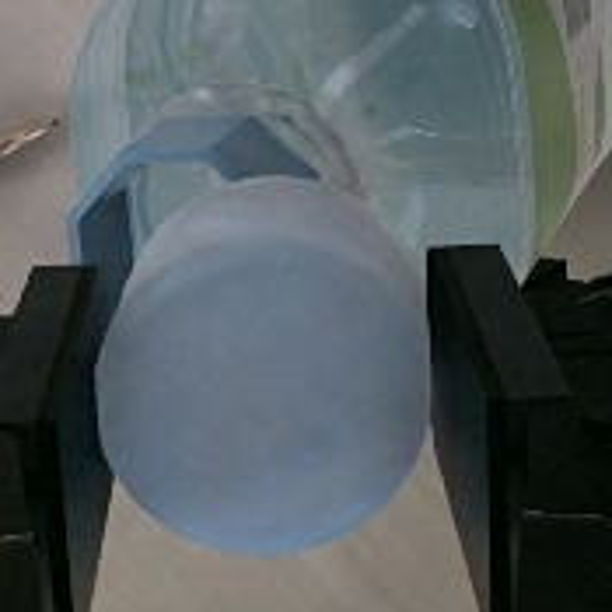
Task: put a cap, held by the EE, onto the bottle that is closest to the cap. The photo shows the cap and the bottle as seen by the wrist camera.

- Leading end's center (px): (275, 322)
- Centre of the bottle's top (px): (177, 261)
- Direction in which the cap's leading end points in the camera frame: [0.01, -0.21, 0.98]
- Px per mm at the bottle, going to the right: 8.5
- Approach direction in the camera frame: [0.29, -0.19, 0.94]
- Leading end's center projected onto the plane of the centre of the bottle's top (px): (295, 295)
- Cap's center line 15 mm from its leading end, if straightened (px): (233, 377)
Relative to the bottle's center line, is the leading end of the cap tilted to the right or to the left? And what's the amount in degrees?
16.5° left
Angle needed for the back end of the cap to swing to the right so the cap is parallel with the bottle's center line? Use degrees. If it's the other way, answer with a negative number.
-16.5
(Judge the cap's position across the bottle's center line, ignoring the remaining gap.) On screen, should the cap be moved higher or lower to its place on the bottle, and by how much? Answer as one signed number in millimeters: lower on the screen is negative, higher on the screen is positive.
+2.5 mm
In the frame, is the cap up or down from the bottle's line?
It's down from the line in the frame.
